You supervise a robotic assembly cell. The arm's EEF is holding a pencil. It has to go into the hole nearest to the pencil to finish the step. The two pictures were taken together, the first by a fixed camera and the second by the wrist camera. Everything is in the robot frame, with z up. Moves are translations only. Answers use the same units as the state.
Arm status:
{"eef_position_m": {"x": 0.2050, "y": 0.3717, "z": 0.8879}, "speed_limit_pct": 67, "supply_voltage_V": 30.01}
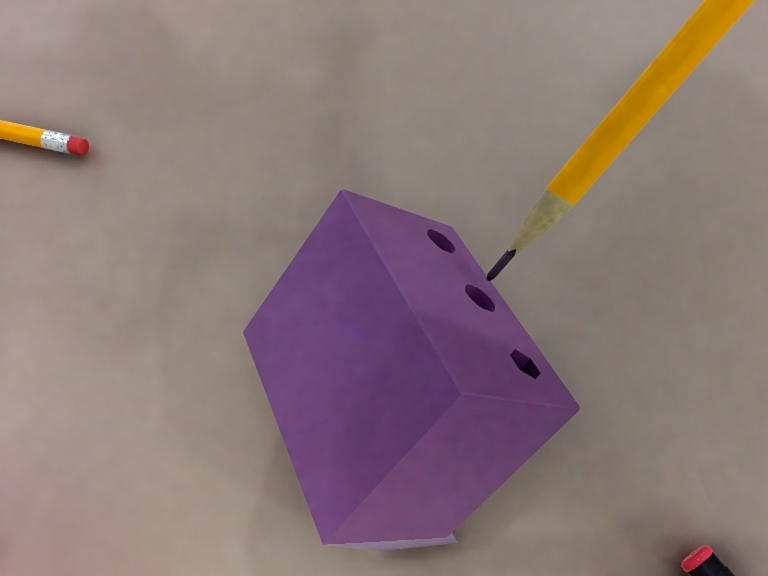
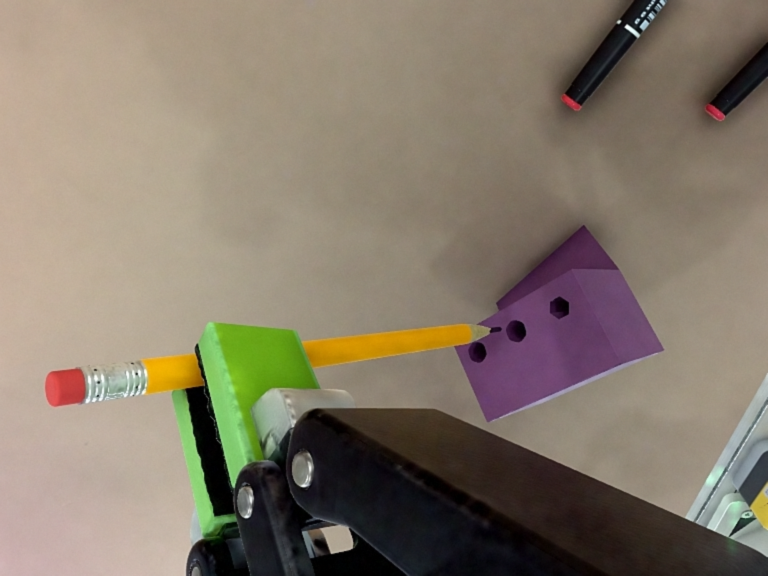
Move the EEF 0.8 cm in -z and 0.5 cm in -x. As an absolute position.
{"x": 0.2000, "y": 0.3717, "z": 0.8799}
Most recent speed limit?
67%
